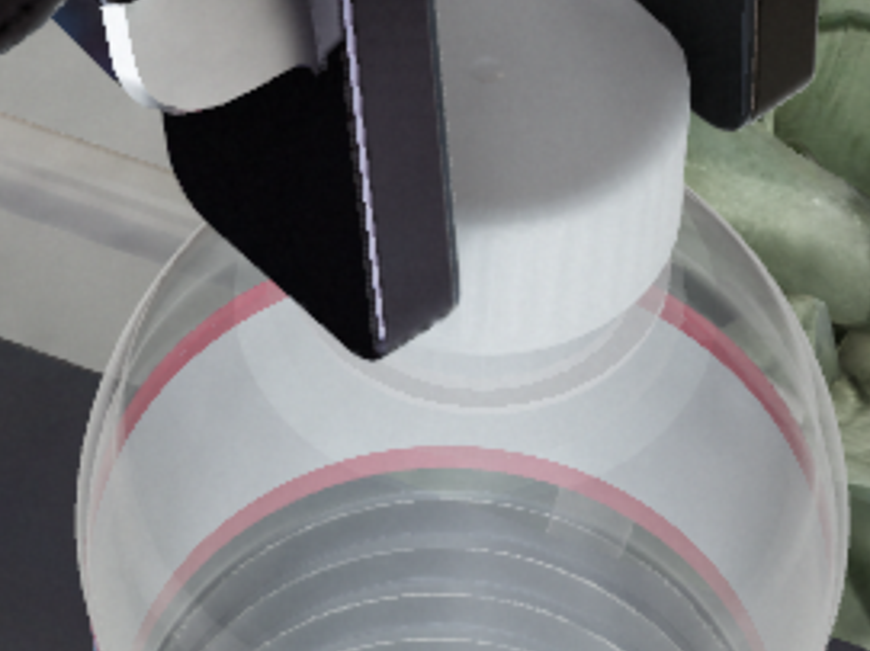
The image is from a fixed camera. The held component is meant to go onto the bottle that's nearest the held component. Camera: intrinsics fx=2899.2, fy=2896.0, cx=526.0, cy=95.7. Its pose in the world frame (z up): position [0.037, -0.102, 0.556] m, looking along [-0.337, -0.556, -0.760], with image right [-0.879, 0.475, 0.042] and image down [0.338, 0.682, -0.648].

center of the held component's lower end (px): (481, 192)
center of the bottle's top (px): (479, 242)
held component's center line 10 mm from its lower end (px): (485, 97)
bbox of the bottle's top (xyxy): [285, 96, 670, 403]
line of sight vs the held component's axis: 39 deg
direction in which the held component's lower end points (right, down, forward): [-0.04, 0.66, 0.75]
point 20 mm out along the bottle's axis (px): (488, 66)
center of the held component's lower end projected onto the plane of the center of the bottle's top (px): (475, 320)
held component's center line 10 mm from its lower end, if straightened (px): (486, 98)

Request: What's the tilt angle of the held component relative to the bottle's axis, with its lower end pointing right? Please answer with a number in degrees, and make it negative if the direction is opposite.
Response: 0

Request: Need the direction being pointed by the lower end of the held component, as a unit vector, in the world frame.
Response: [0.00, 0.01, -1.00]

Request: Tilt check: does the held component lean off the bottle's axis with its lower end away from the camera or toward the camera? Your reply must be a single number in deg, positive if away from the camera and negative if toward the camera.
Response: -1

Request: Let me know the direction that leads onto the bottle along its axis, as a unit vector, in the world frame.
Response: [0.00, 0.00, -1.00]

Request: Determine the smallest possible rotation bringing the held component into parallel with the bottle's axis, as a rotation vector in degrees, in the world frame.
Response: [-1, 0, 0]

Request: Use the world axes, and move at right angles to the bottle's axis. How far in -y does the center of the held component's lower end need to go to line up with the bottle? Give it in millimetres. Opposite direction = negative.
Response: 6.2

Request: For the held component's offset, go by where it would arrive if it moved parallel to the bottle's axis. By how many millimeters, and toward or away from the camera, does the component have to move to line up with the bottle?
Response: 7.1 mm away from the camera.

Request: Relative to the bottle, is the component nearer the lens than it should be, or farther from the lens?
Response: Nearer

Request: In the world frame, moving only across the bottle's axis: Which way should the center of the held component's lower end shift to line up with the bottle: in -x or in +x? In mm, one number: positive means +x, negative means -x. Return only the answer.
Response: -3.6
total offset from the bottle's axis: 7.1 mm
